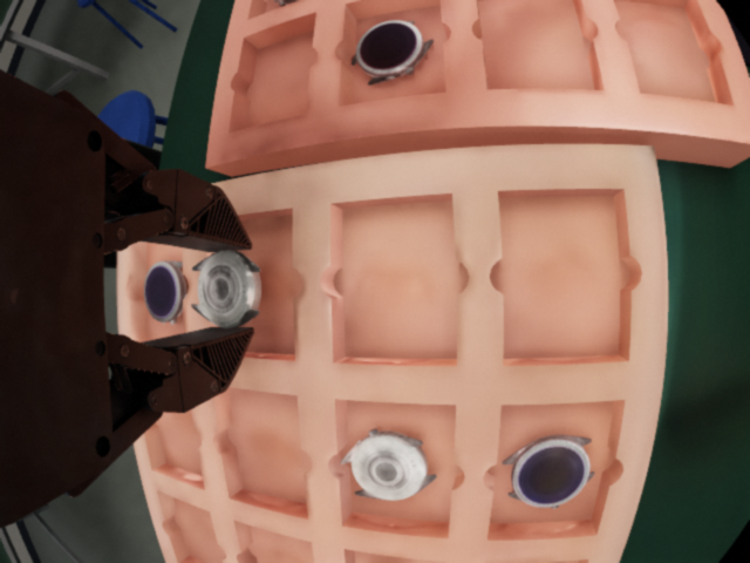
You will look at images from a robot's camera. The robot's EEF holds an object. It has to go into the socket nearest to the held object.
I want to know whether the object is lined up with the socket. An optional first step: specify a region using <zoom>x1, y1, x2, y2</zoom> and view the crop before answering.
<zoom>100, 130, 380, 410</zoom>
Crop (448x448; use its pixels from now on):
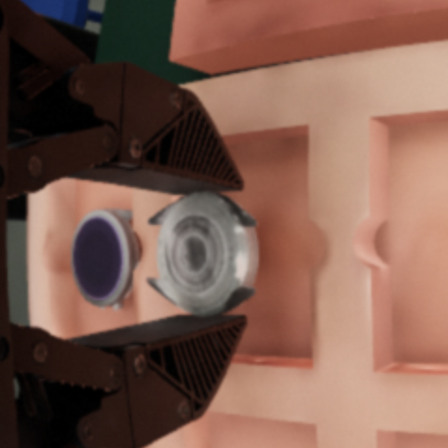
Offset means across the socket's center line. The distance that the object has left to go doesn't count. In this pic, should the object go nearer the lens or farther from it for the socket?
Nearer
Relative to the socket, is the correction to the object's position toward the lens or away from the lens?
Toward the lens
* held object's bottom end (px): x=212, y=253
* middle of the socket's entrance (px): x=235, y=249
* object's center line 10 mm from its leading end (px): x=194, y=254
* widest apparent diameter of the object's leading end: 121 px
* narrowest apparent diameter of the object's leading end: 91 px
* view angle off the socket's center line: 37 degrees
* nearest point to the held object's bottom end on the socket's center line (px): x=230, y=249
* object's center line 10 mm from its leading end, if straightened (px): x=194, y=254
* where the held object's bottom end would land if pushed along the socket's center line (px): x=218, y=253
